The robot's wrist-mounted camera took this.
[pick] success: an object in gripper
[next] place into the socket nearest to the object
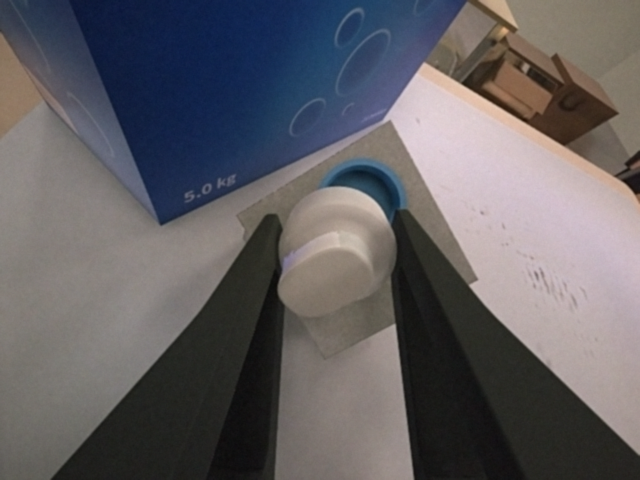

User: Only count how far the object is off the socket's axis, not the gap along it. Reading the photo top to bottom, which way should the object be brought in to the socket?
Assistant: Toward the top

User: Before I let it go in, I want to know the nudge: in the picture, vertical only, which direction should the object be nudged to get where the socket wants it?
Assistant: Up

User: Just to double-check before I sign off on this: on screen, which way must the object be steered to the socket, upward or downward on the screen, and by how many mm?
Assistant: Upward, 11.1 mm

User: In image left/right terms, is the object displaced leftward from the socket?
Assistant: Yes

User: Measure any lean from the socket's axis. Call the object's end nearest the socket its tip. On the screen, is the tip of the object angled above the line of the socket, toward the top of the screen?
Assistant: Yes

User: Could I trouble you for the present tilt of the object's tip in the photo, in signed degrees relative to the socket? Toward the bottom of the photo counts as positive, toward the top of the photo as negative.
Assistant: -21°

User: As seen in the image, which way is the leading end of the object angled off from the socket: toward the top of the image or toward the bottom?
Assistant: top
